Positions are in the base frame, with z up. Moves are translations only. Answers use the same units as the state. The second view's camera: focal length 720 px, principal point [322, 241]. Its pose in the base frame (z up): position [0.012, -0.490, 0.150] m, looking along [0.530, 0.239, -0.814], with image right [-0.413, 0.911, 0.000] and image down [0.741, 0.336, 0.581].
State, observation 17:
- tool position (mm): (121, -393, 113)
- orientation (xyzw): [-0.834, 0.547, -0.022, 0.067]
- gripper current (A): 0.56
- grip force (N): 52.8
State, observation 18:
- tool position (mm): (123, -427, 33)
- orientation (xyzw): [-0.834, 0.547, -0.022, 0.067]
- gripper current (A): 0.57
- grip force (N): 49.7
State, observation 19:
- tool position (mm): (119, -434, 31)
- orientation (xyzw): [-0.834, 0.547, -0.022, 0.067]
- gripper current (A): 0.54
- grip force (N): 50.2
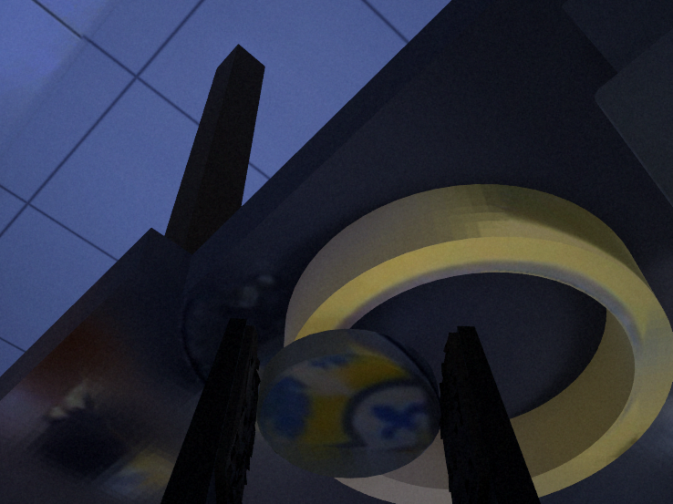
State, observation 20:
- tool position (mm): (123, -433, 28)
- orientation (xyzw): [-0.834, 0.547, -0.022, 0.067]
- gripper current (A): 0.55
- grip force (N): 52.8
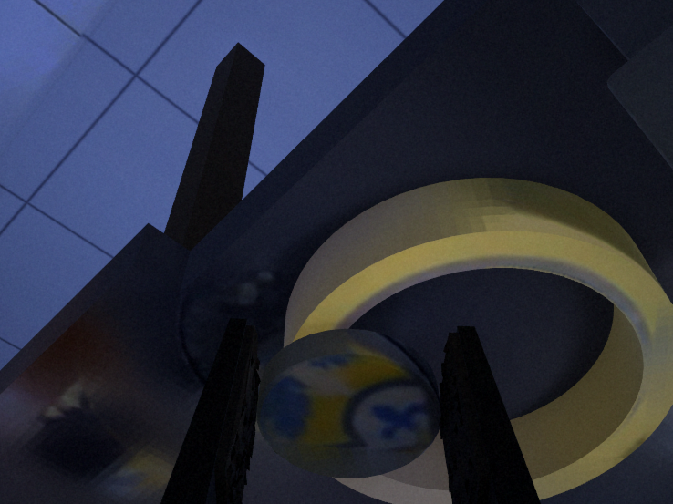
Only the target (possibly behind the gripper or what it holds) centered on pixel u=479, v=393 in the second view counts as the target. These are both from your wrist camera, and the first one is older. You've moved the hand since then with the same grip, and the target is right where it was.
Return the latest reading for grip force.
52.8 N

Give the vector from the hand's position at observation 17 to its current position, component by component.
(2, -40, -85)

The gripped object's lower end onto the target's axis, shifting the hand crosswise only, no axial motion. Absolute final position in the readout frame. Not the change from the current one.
(113, -401, 28)
